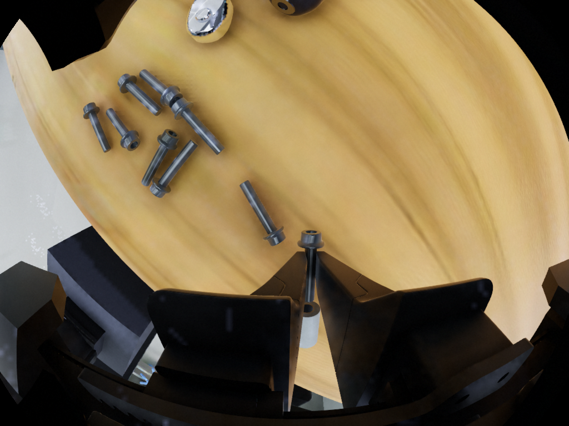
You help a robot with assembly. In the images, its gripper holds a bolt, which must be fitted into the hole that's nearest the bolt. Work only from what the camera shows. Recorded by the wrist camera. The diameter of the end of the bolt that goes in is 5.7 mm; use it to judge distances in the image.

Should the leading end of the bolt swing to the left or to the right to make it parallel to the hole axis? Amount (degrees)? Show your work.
Leading end at x=308, y=299
30 mm back along its center line: x=310, y=245
If it were straight, that would be at x=310, y=247
The difference has a component of 0.2 px to the right
At about 2.16 px/mm, that's 0.2 / 2.16 = 0.1 mm
Its tail end leans asin(0.1 / 30) = 0° that way
Answer: 0 degrees
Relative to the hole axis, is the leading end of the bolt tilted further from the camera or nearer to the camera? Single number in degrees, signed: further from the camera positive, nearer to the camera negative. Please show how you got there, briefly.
If it were straight, the bolt would be seen about 52° from end-on
It's seen about 58° from end-on
Its tail end leans 58 - 52 = 6° further from the camera, so its leading end points nearer to the camera
Answer: -6
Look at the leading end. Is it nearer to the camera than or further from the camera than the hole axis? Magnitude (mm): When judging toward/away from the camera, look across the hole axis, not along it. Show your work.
Leading end at x=308, y=299, hole at x=306, y=308
Gap along the axis ≈ 4.8 mm
Pushed straight in, it lands at x=308, y=306
Its miss has a component of 1.8 px further from the camera
Scale that way ≈ 1.2 px/mm
Offset = 1.8 / 1.2 = 1.5 mm
Answer: 1.5 mm further
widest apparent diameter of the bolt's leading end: 11 px
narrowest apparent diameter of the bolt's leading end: 6 px
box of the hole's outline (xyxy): [300, 304, 313, 312]
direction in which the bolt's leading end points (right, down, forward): [0.00, 0.99, 0.17]
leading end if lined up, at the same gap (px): x=307, y=301
